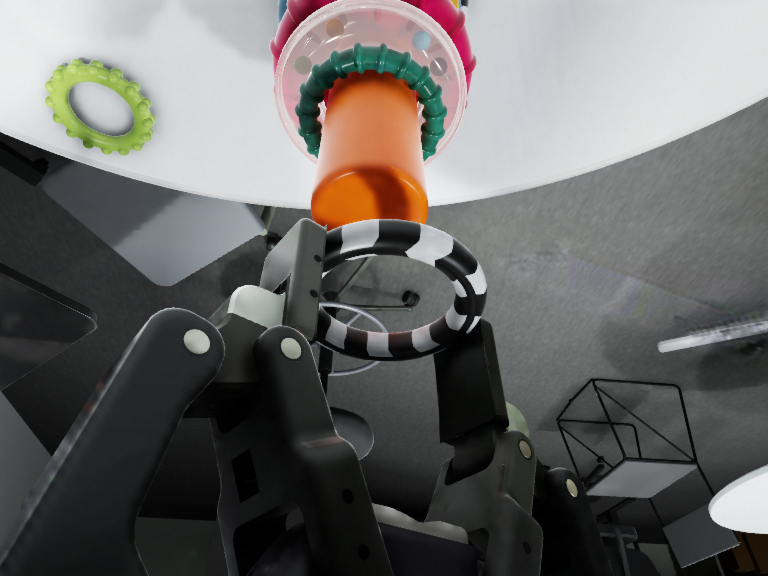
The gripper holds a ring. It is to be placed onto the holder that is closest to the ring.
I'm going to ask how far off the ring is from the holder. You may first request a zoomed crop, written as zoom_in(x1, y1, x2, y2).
zoom_in(220, 100, 550, 430)
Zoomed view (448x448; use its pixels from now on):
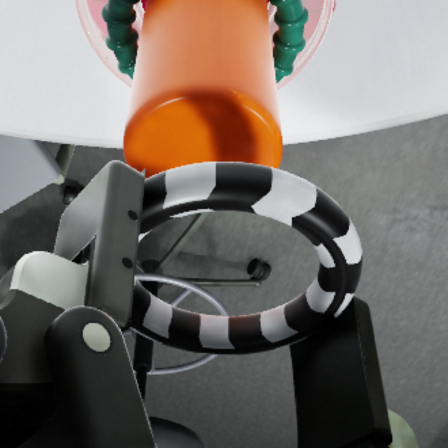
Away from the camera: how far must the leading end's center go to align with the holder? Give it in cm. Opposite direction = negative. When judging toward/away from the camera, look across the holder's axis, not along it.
-0.3
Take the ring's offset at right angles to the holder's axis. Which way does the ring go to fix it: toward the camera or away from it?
Toward the camera, 3 mm.
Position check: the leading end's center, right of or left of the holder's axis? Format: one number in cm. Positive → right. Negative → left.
+0.6
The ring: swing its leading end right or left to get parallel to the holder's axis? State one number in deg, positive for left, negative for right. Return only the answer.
+1
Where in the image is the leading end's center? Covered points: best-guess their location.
(225, 251)
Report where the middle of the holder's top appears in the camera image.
(202, 158)
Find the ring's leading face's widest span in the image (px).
253 px
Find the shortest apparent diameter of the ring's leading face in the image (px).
167 px
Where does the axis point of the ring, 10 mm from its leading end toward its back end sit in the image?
(224, 286)
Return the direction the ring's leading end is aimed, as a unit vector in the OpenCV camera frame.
[0.01, -0.76, 0.65]
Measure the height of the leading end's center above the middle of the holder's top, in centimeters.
2.8 cm
